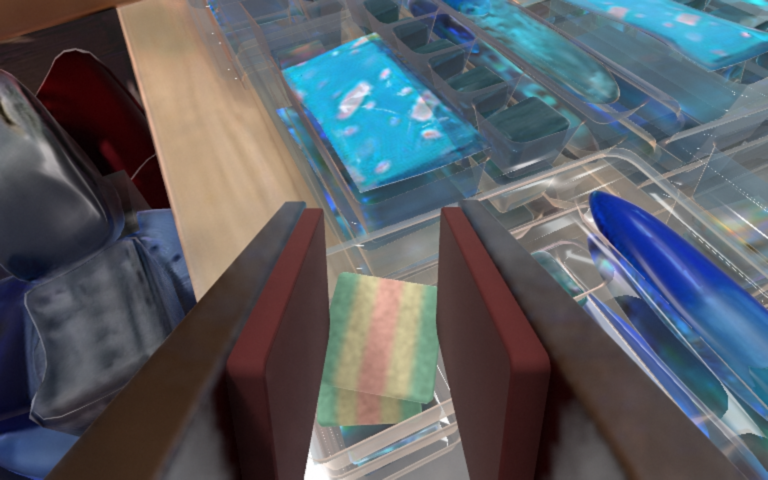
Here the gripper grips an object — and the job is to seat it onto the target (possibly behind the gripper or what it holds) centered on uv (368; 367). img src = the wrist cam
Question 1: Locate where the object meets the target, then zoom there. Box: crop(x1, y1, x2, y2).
crop(290, 230, 530, 470)
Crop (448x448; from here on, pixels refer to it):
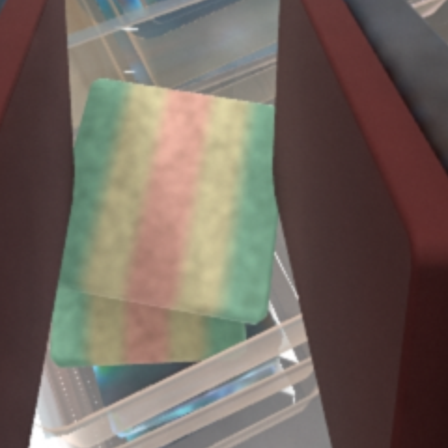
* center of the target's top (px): (146, 257)
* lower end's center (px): (171, 197)
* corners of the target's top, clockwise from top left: (59, 175), (233, 165), (248, 353), (46, 362)
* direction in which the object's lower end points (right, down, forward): [-0.01, 0.58, 0.82]
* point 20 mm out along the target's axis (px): (126, 170)
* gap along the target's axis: 0.0142 m
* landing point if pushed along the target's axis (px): (181, 256)

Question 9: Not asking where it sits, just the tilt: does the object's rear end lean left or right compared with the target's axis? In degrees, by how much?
right, 4 deg

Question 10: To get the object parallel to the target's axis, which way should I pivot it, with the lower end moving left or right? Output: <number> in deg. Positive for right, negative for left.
4

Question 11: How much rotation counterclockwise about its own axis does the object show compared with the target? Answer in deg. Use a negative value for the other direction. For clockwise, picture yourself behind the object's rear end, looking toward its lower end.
-12

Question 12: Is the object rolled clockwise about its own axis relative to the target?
yes

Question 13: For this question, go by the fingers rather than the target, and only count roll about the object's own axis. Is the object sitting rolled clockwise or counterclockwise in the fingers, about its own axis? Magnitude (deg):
clockwise, 11 deg

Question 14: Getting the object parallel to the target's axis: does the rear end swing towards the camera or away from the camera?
away

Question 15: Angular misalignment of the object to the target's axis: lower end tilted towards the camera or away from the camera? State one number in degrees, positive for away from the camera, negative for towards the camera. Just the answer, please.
5

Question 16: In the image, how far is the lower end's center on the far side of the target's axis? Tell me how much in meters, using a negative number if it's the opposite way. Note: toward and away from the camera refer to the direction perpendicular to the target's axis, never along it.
-0.0007

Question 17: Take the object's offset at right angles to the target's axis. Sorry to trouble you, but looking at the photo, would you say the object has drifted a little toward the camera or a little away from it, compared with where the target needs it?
toward
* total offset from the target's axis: 0.0039 m
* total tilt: 6 deg
